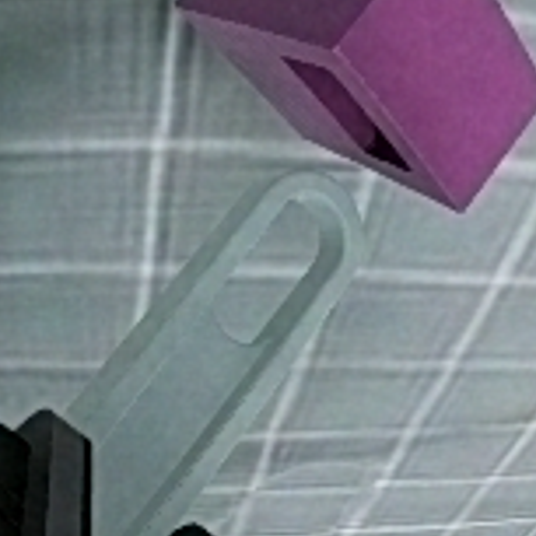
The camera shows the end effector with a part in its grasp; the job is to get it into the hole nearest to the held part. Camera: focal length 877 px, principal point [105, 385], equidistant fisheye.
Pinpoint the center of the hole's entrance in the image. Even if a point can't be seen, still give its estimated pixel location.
[349, 115]

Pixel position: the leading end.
[335, 189]

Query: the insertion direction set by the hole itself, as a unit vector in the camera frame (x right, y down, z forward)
[0.61, -0.78, -0.16]

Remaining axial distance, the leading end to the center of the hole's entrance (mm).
9.0 mm

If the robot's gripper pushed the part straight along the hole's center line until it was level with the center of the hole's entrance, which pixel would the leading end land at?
[369, 144]

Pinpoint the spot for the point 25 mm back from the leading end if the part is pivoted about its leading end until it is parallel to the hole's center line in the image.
[234, 318]

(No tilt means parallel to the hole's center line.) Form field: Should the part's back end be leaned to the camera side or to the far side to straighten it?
The back end should be leaned 13° to the far side.

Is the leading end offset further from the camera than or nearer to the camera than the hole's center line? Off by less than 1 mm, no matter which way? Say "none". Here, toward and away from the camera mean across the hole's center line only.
Further

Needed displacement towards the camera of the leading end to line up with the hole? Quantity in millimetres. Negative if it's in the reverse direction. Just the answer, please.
6.3

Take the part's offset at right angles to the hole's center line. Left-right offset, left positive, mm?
-5.1 mm

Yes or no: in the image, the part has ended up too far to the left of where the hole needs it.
No

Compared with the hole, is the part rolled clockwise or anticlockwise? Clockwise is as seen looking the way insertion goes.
Anticlockwise

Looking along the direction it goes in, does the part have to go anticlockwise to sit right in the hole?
No
